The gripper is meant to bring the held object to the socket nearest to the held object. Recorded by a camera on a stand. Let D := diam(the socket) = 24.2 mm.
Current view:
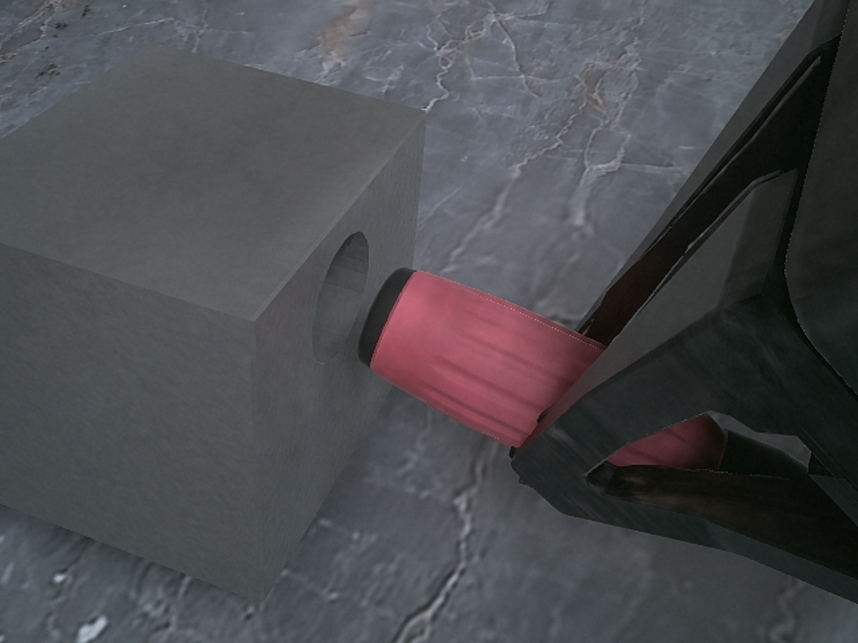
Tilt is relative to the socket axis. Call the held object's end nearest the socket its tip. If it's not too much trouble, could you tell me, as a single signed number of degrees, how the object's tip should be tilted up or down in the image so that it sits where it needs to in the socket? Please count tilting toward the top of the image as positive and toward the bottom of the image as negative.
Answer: -8°
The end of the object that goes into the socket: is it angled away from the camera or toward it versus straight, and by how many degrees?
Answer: Toward the camera, 8°
